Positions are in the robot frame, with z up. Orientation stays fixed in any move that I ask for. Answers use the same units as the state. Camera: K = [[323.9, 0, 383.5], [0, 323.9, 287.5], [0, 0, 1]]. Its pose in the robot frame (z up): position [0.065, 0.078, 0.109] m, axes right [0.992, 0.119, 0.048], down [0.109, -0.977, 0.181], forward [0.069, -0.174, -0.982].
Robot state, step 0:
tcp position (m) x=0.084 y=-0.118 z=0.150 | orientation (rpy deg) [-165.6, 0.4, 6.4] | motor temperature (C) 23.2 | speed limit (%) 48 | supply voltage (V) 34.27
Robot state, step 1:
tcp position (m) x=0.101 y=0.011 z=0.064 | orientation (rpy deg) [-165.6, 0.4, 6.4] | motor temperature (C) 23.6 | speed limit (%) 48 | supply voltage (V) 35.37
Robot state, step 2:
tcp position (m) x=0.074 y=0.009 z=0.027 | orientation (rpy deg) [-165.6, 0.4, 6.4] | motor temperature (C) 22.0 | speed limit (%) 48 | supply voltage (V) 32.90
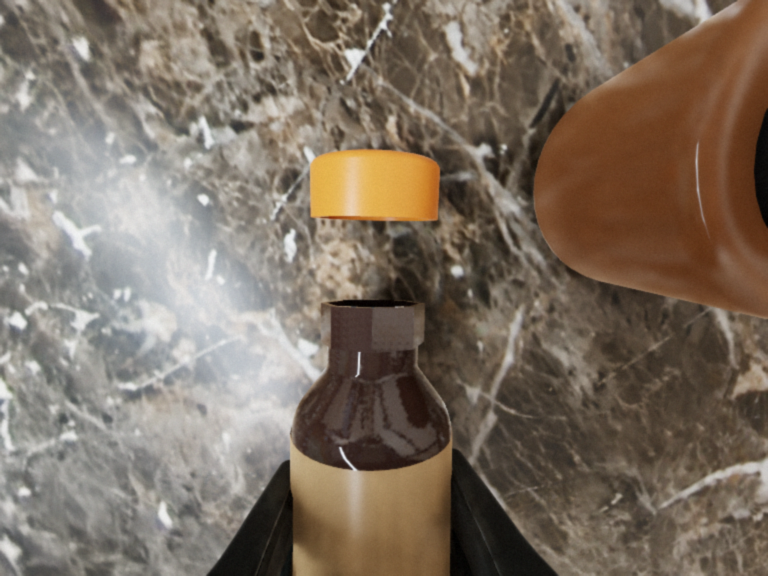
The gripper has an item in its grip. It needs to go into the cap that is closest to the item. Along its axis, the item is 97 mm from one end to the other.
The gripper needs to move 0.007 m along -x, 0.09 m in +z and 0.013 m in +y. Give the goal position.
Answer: x=0.067 y=0.022 z=0.117

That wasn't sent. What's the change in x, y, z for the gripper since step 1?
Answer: x=-0.027 y=-0.002 z=-0.037

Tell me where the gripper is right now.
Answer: x=0.074 y=0.009 z=0.027
